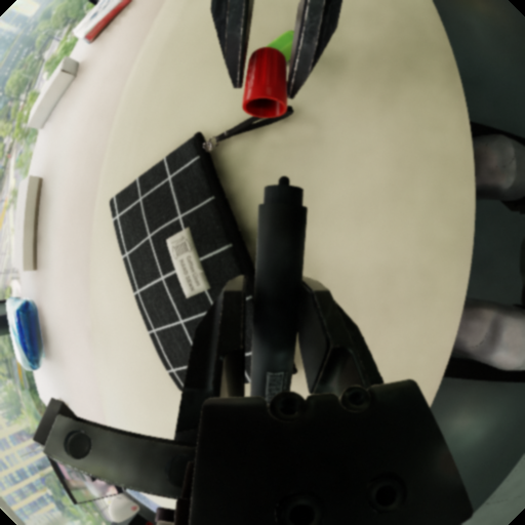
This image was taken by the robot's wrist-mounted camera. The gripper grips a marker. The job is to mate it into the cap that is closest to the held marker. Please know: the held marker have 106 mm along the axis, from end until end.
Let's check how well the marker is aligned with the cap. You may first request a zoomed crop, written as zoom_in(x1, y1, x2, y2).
zoom_in(130, 90, 420, 380)
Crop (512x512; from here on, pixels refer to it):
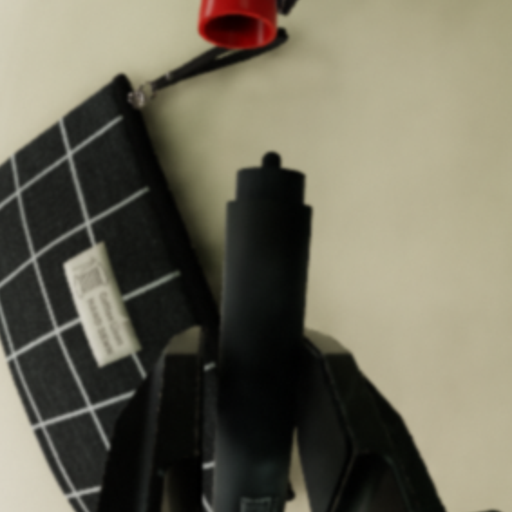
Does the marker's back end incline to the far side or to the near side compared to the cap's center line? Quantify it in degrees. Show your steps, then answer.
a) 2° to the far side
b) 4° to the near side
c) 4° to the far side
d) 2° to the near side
Leading end at x=272, y=151
50 mm back along its center line: x=259, y=374
If it were straight, that would be at x=259, y=375
The difference has a component of 1.6 px to the far side
At about 1.08 px/mm, that's 1.6 / 1.08 = 1.5 mm
Its back end leans asin(1.5 / 50) = 2° that way, so its leading end points to the near side
=> a
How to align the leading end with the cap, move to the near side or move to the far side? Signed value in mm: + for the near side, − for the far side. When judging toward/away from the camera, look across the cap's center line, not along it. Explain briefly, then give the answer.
Leading end at x=272, y=151, cap at x=237, y=31
Gap along the axis ≈ 32.4 mm
Pushed straight in, it lands at x=276, y=27
Its miss has a component of 5.7 px to the near side
Scale that way ≈ 2.01 px/mm
Offset = 5.7 / 2.01 = 2.8 mm
=> -2.8
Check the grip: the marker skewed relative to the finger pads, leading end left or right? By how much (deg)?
right, 1°
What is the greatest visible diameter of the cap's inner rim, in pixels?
68 px
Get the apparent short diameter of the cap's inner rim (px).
33 px
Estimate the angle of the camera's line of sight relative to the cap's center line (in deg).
59°
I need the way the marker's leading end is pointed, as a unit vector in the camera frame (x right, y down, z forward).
[0.05, -0.99, -0.11]
